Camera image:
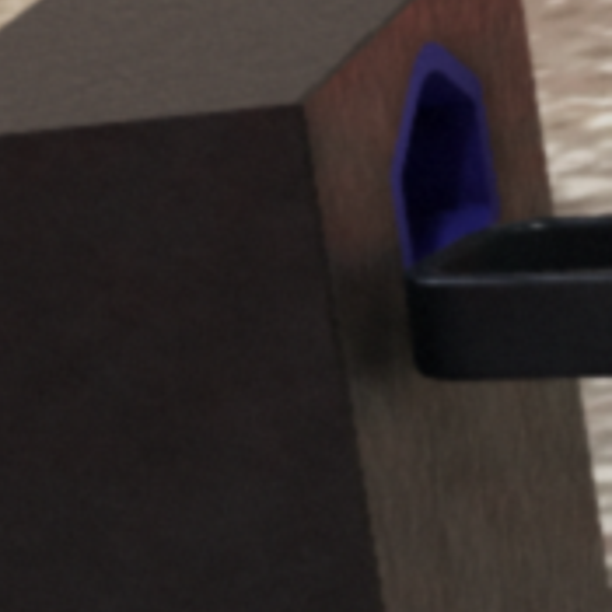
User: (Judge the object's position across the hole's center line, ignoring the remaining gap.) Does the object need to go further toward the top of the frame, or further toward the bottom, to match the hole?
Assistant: Further toward the top
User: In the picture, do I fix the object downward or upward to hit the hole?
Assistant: Fix it upward in the picture.
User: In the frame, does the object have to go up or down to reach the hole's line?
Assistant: It has to go up in the frame.
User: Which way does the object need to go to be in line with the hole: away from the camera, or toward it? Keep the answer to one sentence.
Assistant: It needs to go away from the camera.
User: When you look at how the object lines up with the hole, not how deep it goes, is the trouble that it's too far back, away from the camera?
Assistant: No
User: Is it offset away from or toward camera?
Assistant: Toward
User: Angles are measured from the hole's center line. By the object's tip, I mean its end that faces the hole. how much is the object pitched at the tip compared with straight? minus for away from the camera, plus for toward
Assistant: -10°
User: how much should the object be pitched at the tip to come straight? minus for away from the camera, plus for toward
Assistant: +10°
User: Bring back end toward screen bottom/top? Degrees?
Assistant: Toward screen top, 3°
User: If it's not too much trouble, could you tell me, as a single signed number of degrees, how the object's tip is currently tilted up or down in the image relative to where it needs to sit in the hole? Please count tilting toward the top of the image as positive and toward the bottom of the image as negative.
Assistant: +3°
